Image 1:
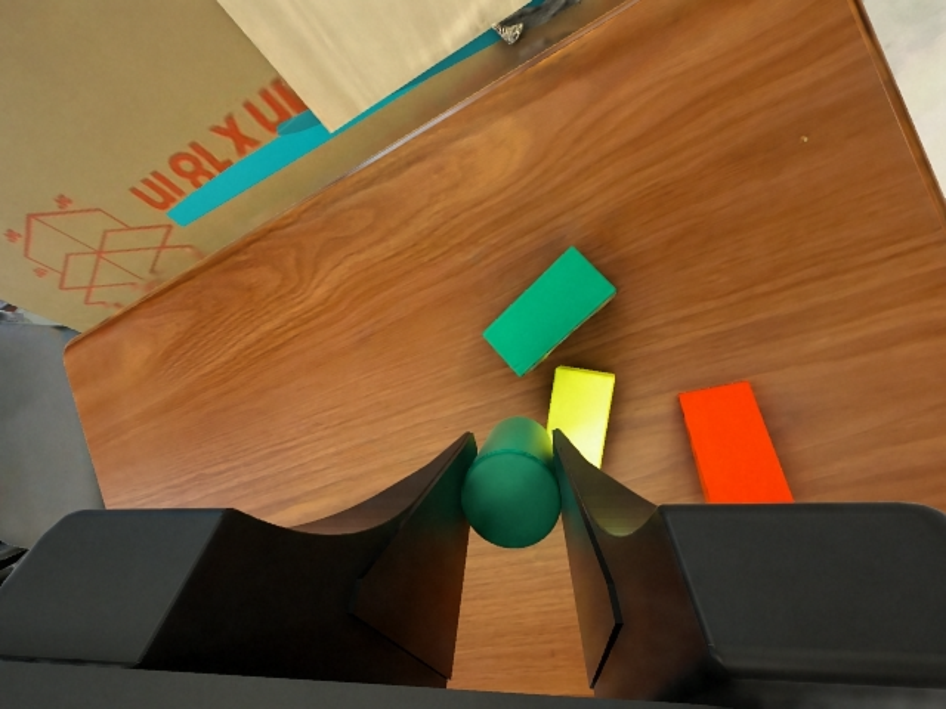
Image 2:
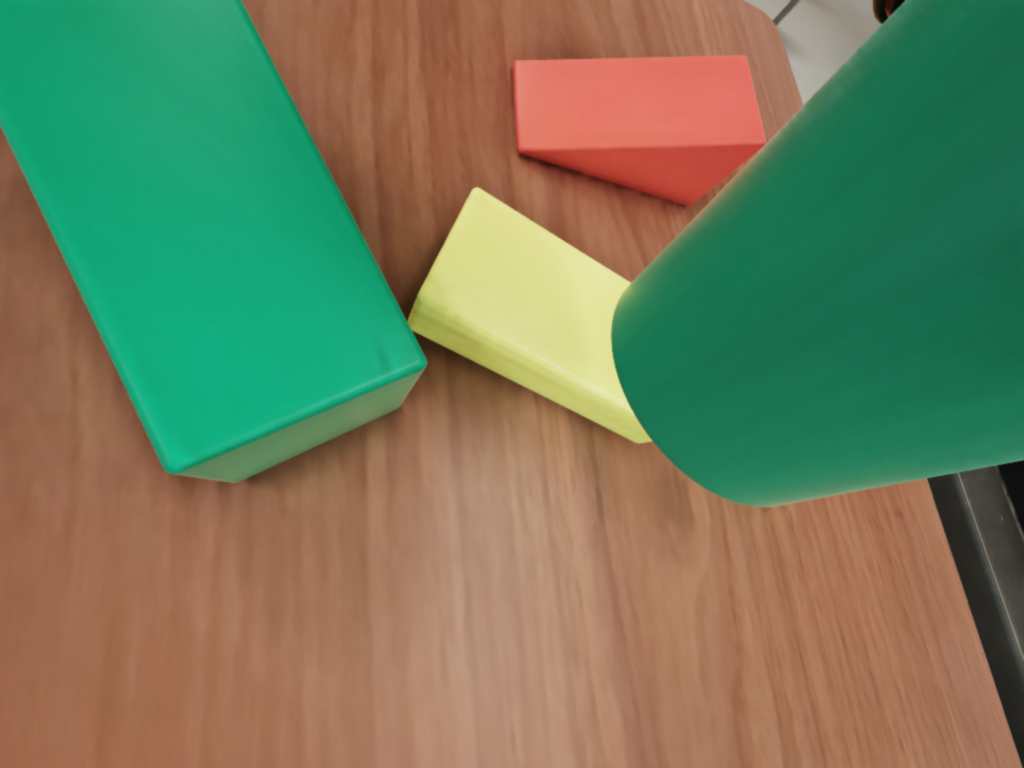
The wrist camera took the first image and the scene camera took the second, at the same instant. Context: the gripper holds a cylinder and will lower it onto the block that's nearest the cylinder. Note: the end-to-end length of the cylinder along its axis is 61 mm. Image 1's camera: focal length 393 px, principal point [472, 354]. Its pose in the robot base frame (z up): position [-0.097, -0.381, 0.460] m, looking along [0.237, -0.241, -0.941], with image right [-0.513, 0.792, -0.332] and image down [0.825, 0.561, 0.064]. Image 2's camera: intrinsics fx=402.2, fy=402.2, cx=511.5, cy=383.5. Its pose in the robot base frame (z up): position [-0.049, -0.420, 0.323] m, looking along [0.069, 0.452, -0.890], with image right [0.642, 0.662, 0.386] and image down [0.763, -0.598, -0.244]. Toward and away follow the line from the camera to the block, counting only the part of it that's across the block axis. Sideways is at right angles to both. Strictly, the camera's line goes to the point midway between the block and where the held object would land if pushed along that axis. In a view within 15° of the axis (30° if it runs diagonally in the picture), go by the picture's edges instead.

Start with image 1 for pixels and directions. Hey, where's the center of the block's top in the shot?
[575, 431]

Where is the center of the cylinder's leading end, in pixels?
[518, 449]

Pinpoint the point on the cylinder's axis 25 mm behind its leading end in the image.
[516, 466]

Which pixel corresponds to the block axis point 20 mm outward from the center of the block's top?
[571, 442]

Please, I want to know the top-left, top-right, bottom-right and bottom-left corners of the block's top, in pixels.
[555, 367], [615, 377], [595, 496], [538, 481]

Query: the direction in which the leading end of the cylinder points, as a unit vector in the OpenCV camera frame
[0.15, -0.03, 0.99]

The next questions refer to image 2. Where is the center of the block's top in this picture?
[583, 313]

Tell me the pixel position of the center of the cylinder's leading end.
[714, 378]

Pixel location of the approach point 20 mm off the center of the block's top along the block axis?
[652, 263]

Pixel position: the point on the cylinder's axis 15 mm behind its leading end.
[851, 303]

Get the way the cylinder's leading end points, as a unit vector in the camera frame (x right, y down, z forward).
[-0.38, 0.42, 0.82]

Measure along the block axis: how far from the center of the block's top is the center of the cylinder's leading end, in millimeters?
30.4 mm

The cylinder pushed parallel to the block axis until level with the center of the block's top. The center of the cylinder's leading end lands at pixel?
[577, 420]

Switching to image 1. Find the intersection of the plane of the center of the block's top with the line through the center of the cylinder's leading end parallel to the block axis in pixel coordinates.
[531, 432]

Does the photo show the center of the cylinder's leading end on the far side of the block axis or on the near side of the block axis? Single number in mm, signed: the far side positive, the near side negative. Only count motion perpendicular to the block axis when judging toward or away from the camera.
12.2

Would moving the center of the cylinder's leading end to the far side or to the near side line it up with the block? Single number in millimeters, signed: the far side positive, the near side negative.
-12.2

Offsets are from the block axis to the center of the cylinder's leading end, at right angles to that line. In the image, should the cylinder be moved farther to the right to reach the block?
Yes

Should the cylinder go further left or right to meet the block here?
right

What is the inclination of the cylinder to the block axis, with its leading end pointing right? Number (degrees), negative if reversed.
-8

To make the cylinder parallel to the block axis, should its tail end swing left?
Yes

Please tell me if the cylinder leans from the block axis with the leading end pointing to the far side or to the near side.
Far side

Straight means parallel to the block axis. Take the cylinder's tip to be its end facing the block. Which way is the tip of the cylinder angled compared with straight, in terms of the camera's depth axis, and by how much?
Away from the camera, 7°

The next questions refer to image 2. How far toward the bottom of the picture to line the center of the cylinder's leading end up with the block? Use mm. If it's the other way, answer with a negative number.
-17.6
